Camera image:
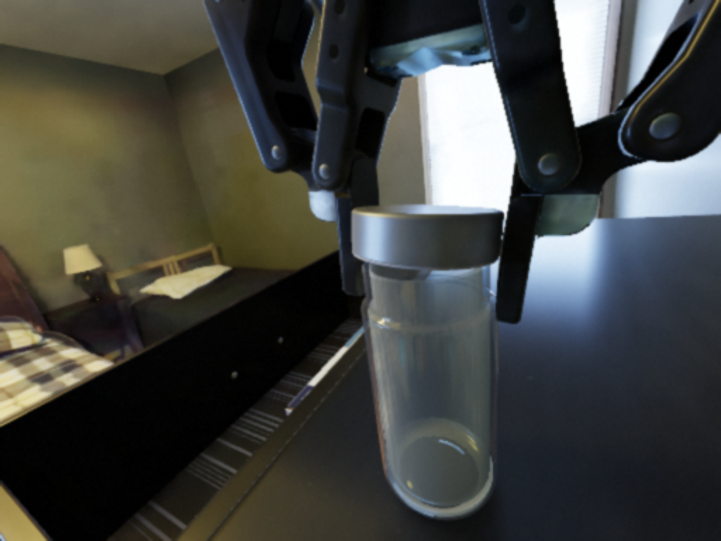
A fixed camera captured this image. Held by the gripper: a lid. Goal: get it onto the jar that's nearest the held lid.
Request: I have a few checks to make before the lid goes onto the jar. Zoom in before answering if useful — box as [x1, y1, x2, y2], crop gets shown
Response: [310, 150, 530, 370]
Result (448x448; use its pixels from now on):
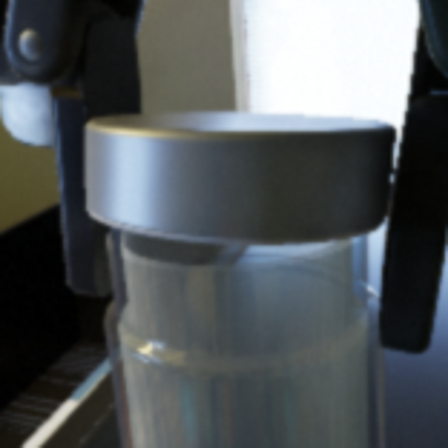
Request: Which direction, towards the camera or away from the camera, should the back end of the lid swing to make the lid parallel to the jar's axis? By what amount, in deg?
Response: Towards, 4°
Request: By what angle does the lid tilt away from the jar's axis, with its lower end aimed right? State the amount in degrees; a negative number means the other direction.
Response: -7
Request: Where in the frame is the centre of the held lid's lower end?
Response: (229, 209)
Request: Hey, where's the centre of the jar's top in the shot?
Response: (235, 295)
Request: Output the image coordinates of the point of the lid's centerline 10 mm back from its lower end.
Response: (233, 144)
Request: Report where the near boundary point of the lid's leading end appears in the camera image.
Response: (233, 245)
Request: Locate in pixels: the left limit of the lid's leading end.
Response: (88, 204)
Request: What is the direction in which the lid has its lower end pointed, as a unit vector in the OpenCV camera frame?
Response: [0.00, 0.97, 0.26]
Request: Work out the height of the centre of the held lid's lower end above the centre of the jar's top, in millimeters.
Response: 14.6 mm
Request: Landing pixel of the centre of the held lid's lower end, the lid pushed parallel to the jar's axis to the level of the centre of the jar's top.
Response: (235, 294)
